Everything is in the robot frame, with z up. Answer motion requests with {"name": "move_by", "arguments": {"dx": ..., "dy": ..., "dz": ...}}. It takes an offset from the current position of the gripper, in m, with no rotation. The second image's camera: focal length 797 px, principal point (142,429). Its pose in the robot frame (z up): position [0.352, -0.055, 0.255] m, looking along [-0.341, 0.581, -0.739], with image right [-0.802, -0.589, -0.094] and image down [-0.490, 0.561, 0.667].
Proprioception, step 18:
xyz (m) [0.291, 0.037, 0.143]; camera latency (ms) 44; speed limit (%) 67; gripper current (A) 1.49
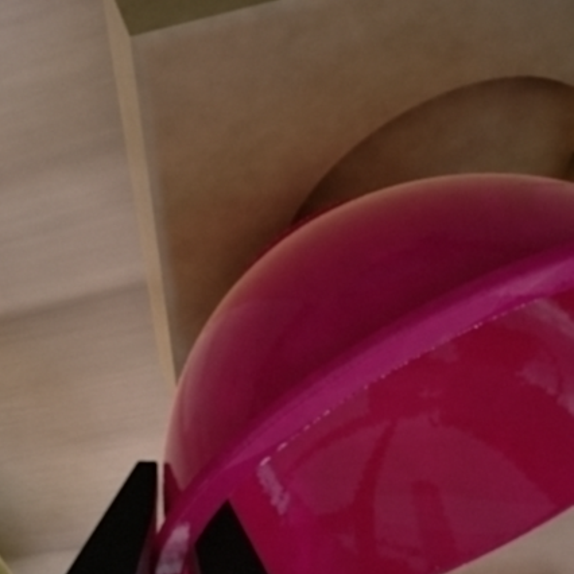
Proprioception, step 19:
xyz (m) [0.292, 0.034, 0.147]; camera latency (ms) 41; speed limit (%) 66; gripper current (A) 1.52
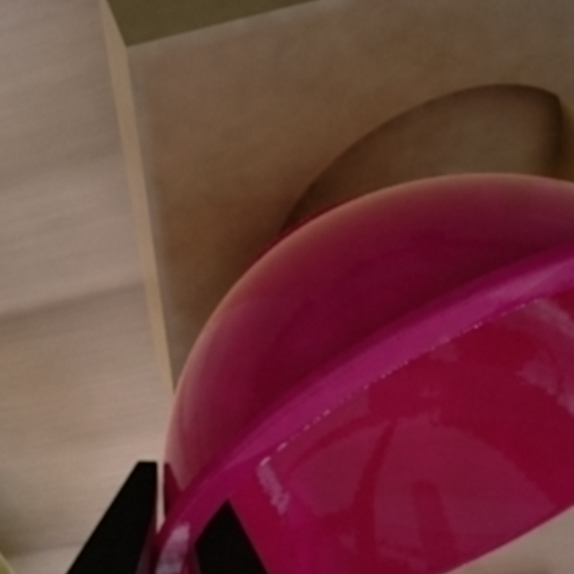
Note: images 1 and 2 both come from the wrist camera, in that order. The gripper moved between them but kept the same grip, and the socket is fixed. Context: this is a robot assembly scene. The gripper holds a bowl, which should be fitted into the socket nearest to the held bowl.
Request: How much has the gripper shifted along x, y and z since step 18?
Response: [0.001, -0.003, 0.004]

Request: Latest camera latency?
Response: 41 ms

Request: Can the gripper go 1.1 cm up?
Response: {"name": "move_by", "arguments": {"dx": 0.000, "dy": 0.000, "dz": 0.011}}
